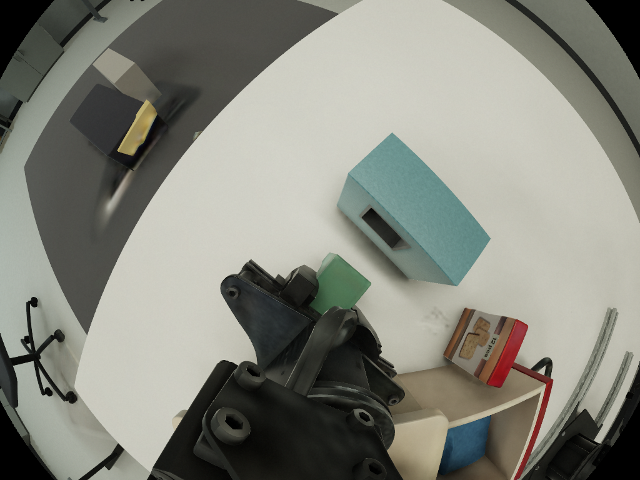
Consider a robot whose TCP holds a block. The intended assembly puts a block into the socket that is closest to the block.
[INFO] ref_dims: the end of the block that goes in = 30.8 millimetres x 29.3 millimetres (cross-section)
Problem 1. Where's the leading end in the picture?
(349, 266)
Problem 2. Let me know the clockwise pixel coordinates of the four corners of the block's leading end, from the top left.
(329, 251), (337, 253), (372, 283), (359, 277)
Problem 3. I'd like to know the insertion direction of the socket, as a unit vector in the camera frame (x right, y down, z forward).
[0.71, -0.70, 0.08]
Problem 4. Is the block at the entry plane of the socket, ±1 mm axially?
No
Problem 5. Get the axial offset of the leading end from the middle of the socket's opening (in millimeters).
33 mm
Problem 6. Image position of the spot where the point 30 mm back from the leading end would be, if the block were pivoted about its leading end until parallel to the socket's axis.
(317, 298)
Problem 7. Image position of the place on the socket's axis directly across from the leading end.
(349, 265)
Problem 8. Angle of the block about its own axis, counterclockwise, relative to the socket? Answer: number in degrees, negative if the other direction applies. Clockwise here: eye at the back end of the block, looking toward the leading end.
-6.9
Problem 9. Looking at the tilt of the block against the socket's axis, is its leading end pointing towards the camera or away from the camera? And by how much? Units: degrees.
Towards, 0.7°
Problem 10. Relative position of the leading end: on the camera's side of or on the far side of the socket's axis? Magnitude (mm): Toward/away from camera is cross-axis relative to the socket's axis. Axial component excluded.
Unclear from this view: probably between 2 mm to the far side and 12 mm to the far side. A closer look or another angle would help.
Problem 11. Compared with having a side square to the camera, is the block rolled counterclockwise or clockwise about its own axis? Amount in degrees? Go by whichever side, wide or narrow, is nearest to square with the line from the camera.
Clockwise, 13.7°
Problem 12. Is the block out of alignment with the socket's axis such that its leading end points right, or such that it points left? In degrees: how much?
Left, 5.2°
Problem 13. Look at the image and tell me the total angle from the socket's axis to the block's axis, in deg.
5.2°
